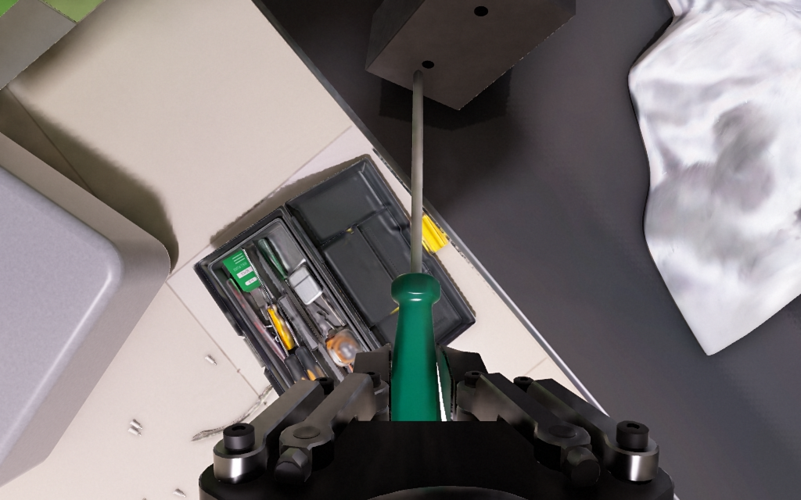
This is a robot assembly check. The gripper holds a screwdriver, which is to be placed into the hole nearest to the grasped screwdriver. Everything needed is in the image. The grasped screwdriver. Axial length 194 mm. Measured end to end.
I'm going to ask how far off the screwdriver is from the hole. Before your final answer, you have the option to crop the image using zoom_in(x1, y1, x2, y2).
zoom_in(370, 40, 480, 150)
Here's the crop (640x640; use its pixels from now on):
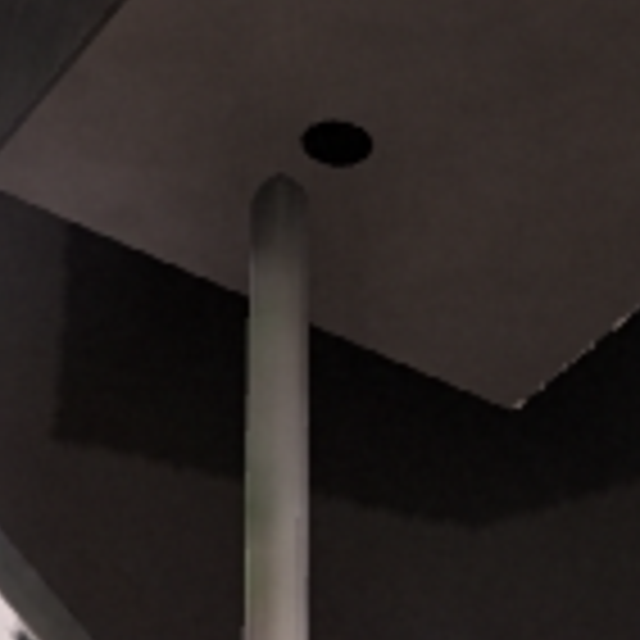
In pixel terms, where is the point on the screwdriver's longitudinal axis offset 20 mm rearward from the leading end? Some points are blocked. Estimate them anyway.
[278, 406]
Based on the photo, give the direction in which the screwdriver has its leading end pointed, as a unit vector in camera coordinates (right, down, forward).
[0.02, -0.94, 0.34]
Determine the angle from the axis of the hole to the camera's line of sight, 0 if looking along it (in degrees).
52 degrees
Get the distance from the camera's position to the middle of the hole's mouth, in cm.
28.7 cm
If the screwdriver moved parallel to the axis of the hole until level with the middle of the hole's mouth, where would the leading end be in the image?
[287, 124]
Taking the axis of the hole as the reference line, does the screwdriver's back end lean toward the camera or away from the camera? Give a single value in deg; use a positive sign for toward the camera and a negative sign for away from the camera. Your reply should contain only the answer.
-1
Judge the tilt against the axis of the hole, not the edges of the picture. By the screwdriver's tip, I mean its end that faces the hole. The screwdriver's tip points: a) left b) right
a
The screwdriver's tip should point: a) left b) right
b
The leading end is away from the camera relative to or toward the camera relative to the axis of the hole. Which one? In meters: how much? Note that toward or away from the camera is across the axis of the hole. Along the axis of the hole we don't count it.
Toward, 0.0016 m
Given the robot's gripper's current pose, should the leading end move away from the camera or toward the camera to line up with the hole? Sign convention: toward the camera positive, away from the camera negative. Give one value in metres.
-0.0016
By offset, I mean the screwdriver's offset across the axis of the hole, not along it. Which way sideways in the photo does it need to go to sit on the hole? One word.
right
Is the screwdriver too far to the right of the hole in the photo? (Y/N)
N
